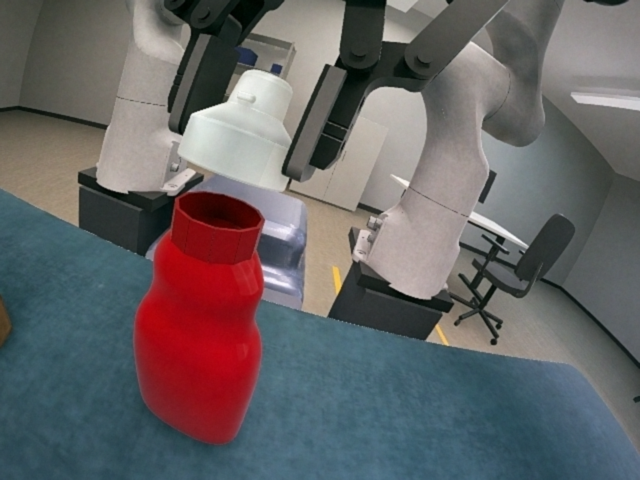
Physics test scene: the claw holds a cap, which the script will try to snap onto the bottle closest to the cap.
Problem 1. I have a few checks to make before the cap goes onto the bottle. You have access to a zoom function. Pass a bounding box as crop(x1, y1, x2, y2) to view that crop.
crop(90, 0, 320, 230)
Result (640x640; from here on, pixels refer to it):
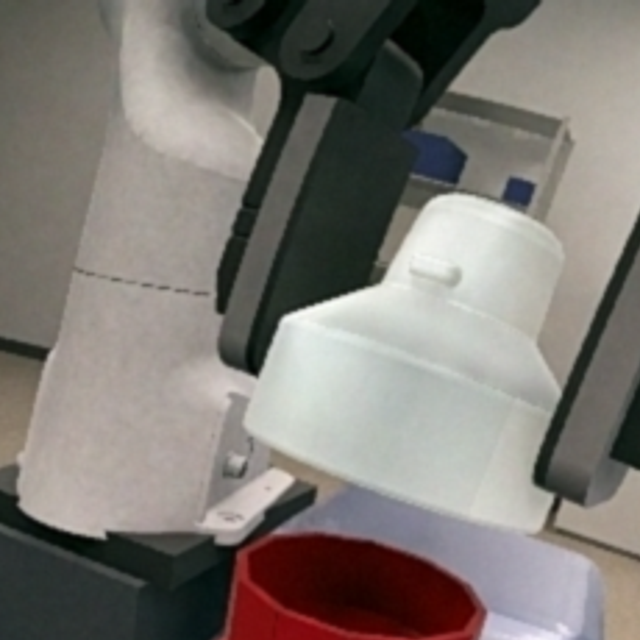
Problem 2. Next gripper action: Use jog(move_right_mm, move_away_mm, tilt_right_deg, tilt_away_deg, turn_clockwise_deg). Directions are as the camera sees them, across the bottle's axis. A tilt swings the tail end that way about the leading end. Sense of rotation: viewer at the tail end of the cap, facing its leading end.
jog(-0.3, 0.2, -5, -8, 0)
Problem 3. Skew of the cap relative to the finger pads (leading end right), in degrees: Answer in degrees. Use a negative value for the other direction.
0
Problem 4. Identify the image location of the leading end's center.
(392, 475)
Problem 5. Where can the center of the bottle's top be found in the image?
(362, 581)
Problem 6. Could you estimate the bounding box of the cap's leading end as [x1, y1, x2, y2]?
[241, 423, 538, 535]
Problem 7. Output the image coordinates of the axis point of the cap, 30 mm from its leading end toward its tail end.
(481, 261)
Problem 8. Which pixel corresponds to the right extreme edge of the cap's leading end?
(537, 529)
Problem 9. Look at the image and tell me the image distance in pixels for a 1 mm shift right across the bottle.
7.2
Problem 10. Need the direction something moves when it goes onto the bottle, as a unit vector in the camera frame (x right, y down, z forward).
[-0.34, 0.86, 0.37]
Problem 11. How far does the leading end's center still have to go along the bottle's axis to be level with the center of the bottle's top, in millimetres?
15.3 mm
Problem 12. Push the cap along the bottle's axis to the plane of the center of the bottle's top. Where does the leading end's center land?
(364, 582)
